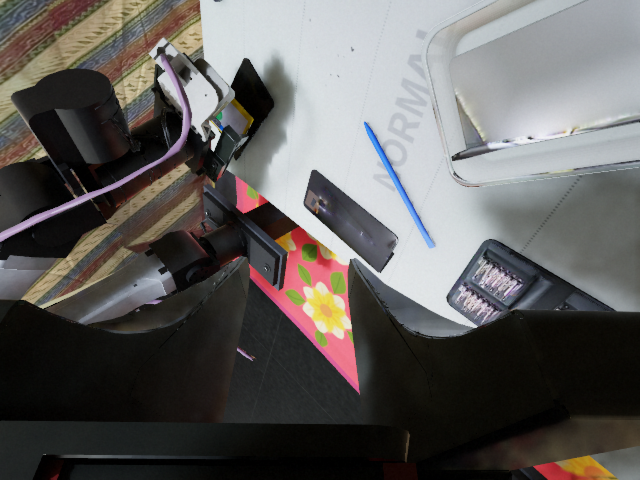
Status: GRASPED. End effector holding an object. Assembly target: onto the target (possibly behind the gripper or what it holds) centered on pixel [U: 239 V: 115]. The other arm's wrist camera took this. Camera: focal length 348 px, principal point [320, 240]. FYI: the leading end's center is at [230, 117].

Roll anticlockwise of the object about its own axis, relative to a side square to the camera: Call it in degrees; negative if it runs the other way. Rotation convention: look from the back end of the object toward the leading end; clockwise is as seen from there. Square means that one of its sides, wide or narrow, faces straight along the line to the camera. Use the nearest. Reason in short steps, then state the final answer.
Across its leading end, its midline runs from [214, 100] to [246, 135]
Square to the camera, that would run from [216, 96] to [243, 138]
So it's rolled about 19° anticlockwise
Final answer: 19

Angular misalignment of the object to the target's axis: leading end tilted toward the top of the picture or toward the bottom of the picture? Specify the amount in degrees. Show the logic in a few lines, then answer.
Leading end at [230, 117]
10 mm back along its center line: [225, 121]
If it were straight, that would be at [224, 119]
The difference has a component of 1.8 px toward the bottom of the picture
At about 0.77 px/mm, that's 1.8 / 0.77 = 2.3 mm
Its back end leans asin(2.3 / 10) = 13° that way, so its leading end points toward the top of the picture
Final answer: Up, 13 deg

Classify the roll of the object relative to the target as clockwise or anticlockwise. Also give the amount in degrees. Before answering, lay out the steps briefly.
Across its leading end, its midline runs from [214, 100] to [246, 135]
Matched to the target, that would run from [214, 99] to [246, 135]
So it's rolled about 2° anticlockwise
Final answer: Anticlockwise, 2 deg

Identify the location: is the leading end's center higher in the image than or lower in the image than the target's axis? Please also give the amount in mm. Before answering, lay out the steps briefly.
Leading end at [230, 117], target at [239, 115]
Gap along the axis ≈ 12.6 mm
Pushed straight on, it lands at [237, 115]
Its miss has a component of 0.3 px toward the bottom of the picture
Scale that way ≈ 0.75 px/mm
Offset = 0.3 / 0.75 = 0.4 mm
Final answer: Lower, 0.4 mm

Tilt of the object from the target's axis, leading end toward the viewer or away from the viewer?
Away

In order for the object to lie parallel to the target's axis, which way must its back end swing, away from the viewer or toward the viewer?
Away
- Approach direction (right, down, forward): [0.69, -0.43, 0.58]
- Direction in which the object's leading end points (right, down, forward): [0.59, -0.63, 0.51]
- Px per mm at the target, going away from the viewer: 0.4
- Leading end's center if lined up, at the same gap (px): [232, 117]
